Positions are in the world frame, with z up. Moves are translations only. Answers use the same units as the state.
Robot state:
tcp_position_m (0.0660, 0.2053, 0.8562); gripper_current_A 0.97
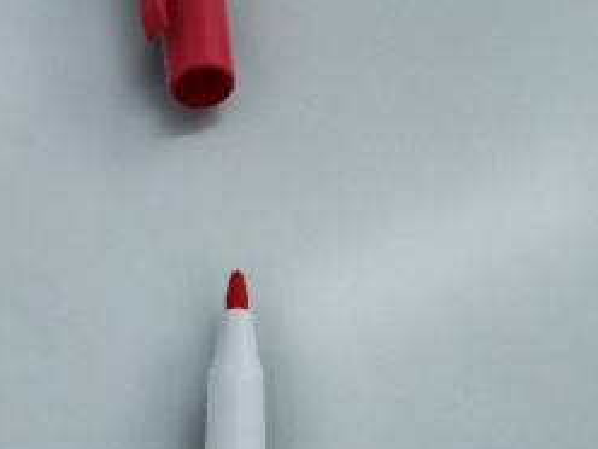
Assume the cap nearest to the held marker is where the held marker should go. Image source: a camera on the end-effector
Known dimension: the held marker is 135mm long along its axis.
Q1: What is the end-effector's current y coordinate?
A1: 0.2053 m

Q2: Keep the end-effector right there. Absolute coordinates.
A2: (0.0660, 0.2053, 0.8562)

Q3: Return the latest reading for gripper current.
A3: 0.97 A
